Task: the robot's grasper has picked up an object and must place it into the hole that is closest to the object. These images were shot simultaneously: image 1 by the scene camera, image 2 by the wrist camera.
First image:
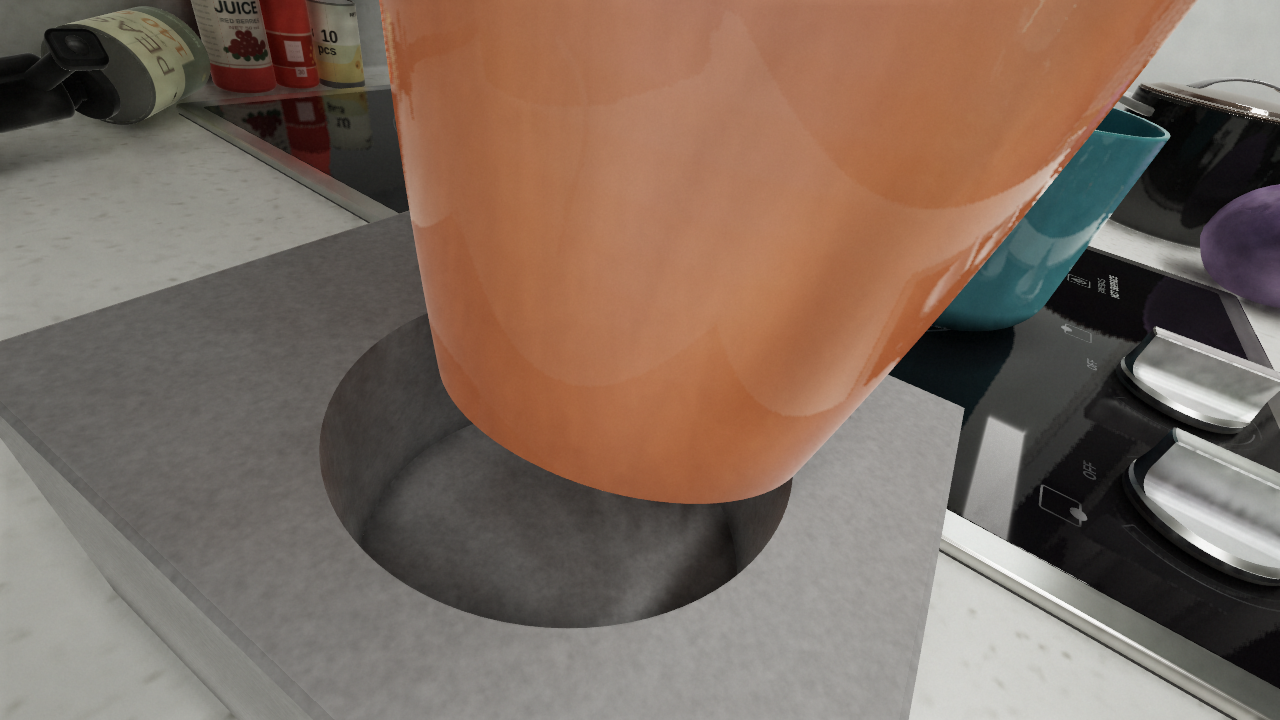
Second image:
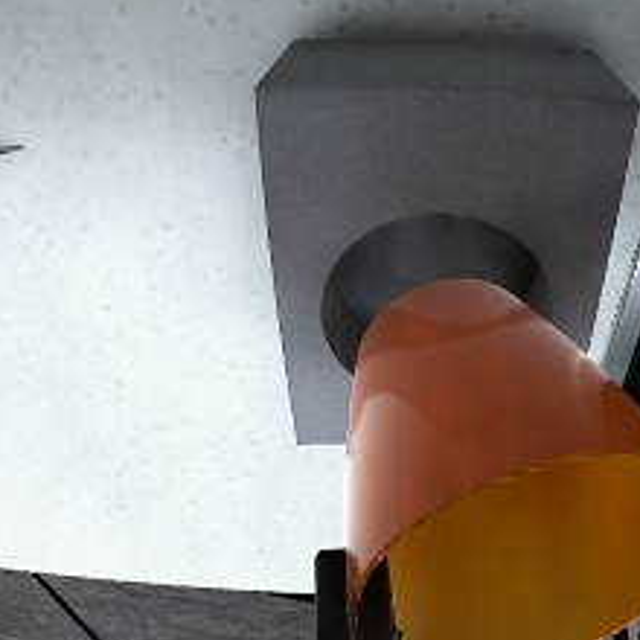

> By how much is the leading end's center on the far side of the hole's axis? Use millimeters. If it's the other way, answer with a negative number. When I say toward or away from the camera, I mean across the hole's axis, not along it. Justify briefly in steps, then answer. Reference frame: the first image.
The first image: leading end at (629, 382), hole at (572, 407)
The second image: leading end at (445, 353), hole at (437, 317)
Let g be the gap along the axis, d the offset away from the first image's camera, and s the offset to the right in the first image
s ≈ 7.3 mm
In the first image it looks 4.2 mm out along the axis: 0.74 g + 0.67 d - 0.04 s = 4.2
In the second image it looks 2.0 mm across the axis (right is positive): 0.91 d + 0.42 s = 2.0
Solving: g = 7.1 mm, d = -1.2 mm
Final answer: -1.2
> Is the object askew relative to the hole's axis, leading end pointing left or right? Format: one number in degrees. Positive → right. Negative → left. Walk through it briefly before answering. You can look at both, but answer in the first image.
Leading end at (629, 382)
30 mm back along its center line: (693, 160)
If it were straight, that would be at (670, 166)
The difference has a component of 25.8 px right
At about 9.03 px/mm, that's 25.8 / 9.03 = 2.9 mm
Its rear end leans asin(2.9 / 30) = 6° that way, so its leading end points left
Final answer: -6
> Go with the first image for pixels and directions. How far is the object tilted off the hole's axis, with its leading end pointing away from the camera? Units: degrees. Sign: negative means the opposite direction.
-11
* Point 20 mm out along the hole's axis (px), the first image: (586, 290)
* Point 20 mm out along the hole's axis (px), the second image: (438, 362)
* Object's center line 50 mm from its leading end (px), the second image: (500, 485)
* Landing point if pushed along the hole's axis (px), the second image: (444, 337)
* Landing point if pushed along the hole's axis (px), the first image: (621, 420)
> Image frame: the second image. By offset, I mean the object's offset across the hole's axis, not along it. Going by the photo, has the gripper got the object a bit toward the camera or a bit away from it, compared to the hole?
A bit away from the camera, 7.2 mm.
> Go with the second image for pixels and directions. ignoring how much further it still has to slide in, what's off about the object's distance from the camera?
it's too far
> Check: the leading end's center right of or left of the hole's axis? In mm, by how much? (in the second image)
Right, 1.9 mm
